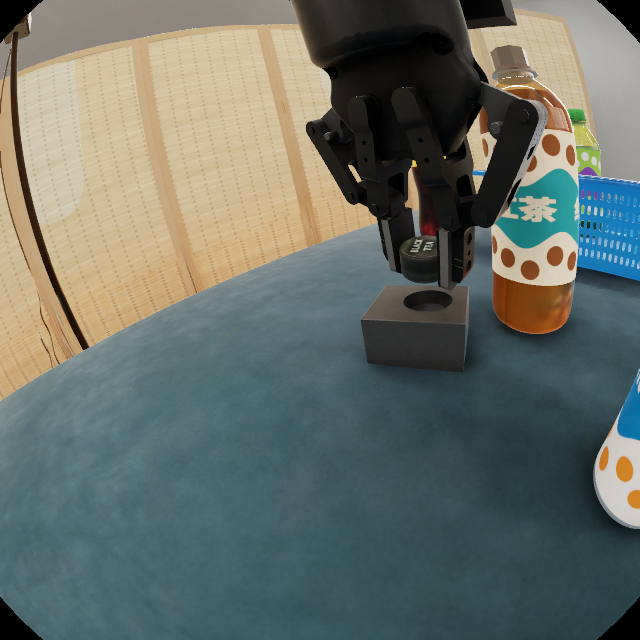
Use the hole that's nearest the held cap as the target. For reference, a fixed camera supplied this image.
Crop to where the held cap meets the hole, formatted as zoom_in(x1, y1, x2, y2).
zoom_in(370, 230, 490, 350)
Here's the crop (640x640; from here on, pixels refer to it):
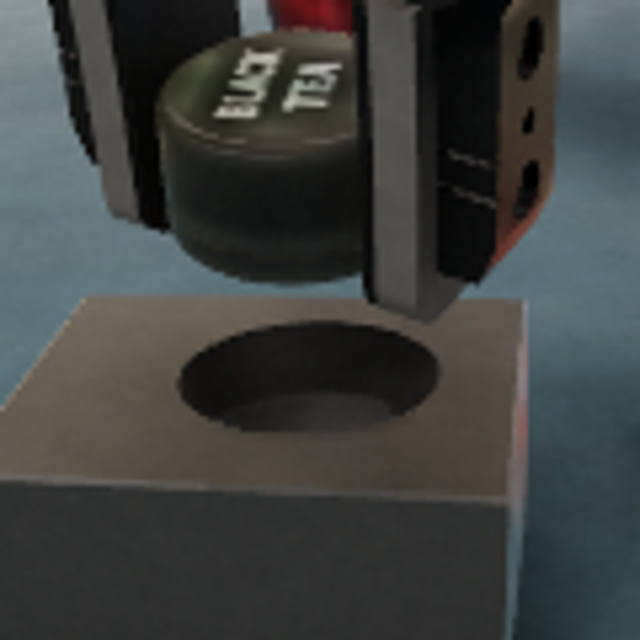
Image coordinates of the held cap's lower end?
(298, 210)
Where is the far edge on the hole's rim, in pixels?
(305, 322)
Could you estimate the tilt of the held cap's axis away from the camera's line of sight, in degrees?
57 degrees
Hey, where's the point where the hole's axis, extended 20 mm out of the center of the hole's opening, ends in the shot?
(296, 211)
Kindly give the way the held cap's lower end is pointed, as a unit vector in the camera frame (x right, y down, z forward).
[0.28, 0.74, 0.61]
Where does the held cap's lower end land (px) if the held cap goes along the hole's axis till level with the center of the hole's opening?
(310, 367)
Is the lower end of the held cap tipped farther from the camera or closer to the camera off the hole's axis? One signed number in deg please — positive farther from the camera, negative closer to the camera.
14
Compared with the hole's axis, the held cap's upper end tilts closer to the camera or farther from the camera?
closer
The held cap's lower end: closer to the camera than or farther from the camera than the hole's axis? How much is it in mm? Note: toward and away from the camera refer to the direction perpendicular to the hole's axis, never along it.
farther, 1.8 mm
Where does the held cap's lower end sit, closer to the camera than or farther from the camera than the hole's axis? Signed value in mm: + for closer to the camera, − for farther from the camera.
-1.8
